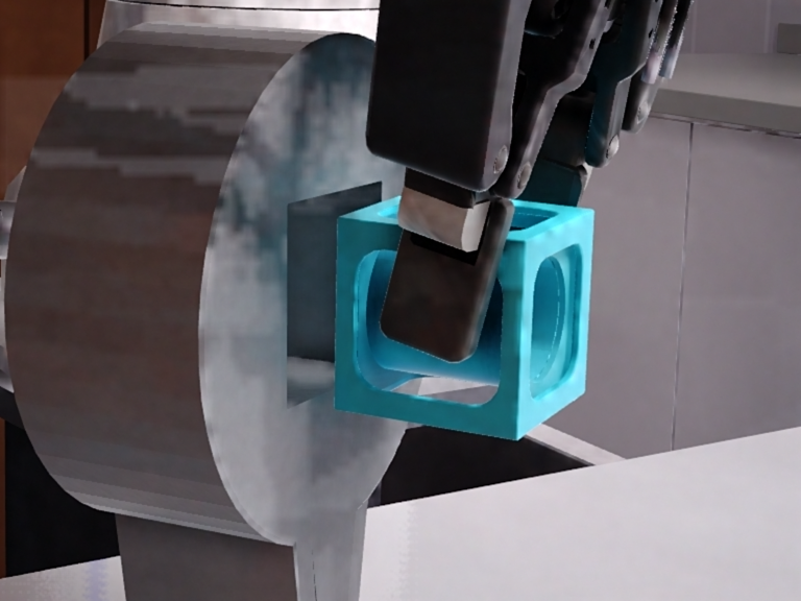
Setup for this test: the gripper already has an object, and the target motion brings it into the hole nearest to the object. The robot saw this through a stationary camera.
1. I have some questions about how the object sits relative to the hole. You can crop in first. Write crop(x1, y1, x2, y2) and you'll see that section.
crop(160, 60, 620, 520)
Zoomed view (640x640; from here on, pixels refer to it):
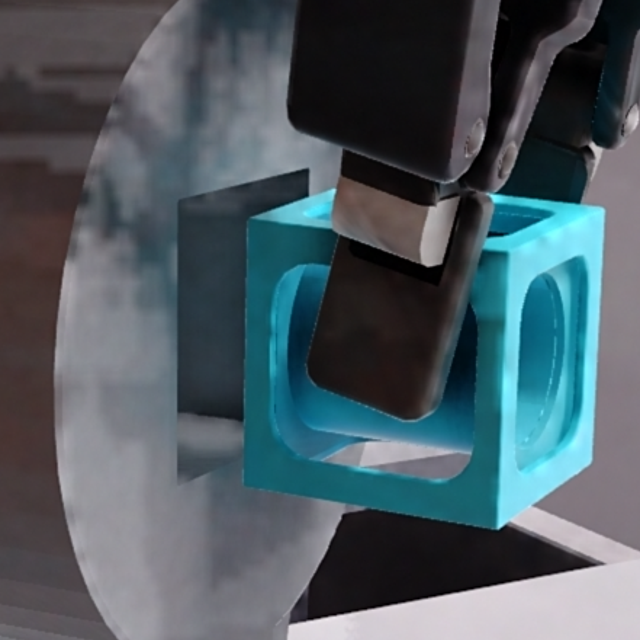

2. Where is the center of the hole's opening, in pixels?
[245, 321]

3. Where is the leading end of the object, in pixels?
[303, 328]

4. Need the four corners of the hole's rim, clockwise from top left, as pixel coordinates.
[177, 200], [310, 158], [306, 429], [176, 495]

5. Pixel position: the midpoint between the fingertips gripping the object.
[422, 378]

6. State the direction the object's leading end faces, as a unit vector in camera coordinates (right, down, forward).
[-0.91, -0.13, 0.40]

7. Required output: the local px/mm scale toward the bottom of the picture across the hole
6.0

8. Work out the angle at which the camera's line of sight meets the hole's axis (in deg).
63.2

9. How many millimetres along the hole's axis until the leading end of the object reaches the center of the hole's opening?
6.1 mm

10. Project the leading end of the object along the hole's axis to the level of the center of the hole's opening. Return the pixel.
[270, 324]

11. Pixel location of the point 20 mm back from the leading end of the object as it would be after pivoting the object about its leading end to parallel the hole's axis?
[411, 341]

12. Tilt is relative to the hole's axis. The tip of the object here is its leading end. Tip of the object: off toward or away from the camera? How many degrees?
Toward, 1.6°

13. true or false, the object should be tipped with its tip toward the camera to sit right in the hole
false

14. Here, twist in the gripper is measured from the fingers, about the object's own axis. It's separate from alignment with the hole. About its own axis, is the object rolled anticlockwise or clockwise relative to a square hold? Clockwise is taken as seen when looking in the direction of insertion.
Anticlockwise

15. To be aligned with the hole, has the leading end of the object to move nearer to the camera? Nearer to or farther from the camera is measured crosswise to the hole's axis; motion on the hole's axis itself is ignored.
Yes

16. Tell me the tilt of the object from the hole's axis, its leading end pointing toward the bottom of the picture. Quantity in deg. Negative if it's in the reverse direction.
-0.9

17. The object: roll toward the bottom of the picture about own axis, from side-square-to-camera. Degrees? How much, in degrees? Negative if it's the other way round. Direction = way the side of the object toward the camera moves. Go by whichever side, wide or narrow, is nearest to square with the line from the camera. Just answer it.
16.2

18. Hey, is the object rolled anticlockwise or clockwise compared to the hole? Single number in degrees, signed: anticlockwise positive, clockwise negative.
1.4

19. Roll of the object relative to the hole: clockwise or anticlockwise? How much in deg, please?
1.4° anticlockwise
